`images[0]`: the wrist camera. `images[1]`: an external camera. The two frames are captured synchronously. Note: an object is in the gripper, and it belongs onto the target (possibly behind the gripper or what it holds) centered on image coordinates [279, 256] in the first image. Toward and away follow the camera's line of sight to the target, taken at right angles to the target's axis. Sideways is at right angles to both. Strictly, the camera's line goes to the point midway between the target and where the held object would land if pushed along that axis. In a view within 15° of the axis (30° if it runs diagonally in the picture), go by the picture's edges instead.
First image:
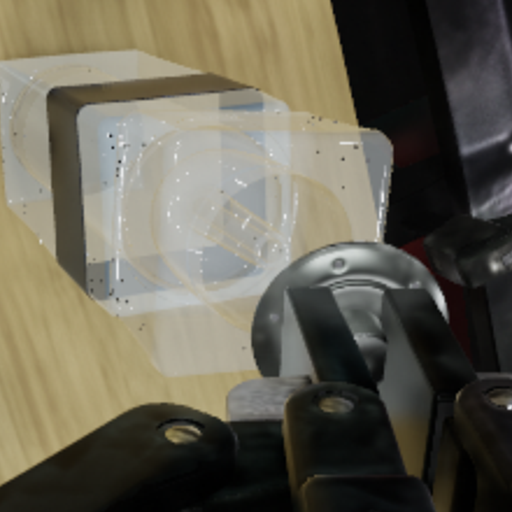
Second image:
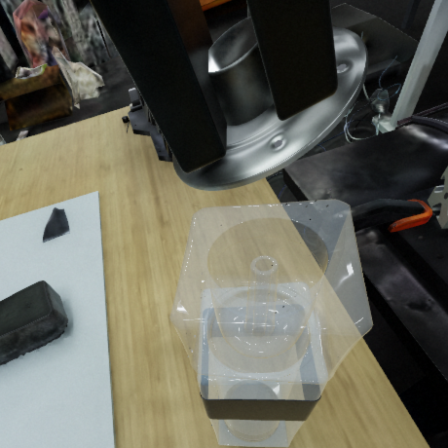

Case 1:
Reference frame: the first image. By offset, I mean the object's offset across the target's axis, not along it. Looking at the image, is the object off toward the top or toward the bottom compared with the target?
It's off toward the bottom of the image.

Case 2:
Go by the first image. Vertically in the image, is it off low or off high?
Low

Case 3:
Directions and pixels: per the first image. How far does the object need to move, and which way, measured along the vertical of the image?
4.2 mm toward the top

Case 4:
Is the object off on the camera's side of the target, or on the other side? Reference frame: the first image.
the camera's side

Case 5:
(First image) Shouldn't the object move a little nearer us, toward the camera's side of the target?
No

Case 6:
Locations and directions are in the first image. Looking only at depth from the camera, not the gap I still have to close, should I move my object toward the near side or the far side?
Toward the far side.

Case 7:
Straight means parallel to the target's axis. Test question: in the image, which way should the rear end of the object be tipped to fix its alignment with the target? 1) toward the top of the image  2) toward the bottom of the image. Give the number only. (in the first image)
1

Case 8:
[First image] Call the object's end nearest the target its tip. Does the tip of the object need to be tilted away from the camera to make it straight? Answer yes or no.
no
